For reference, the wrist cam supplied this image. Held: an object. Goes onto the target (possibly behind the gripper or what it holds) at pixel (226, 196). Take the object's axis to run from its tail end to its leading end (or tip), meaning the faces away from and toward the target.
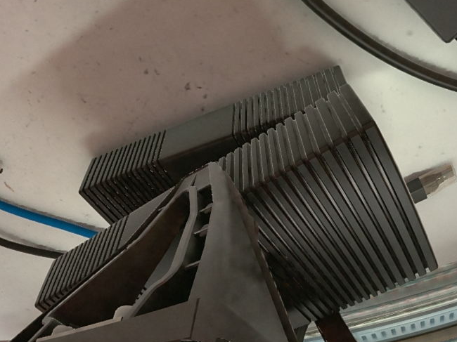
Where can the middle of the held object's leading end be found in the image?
[222, 245]

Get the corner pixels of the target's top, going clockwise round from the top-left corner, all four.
[76, 191], [352, 93], [381, 201], [148, 261]

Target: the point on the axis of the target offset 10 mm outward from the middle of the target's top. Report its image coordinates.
[225, 212]

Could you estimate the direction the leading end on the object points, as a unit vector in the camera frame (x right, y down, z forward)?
[0.01, -0.59, 0.81]

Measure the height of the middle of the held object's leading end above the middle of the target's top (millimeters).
38.4 mm

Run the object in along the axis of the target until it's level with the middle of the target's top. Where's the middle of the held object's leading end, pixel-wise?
[227, 176]

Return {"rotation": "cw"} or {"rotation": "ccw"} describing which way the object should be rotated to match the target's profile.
{"rotation": "cw"}

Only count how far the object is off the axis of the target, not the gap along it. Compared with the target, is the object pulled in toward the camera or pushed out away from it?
Pulled in

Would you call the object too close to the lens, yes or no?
Yes

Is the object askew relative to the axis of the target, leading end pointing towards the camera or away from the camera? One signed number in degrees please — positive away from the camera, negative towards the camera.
10

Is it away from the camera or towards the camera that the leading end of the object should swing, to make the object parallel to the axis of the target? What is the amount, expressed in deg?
Towards, 10°
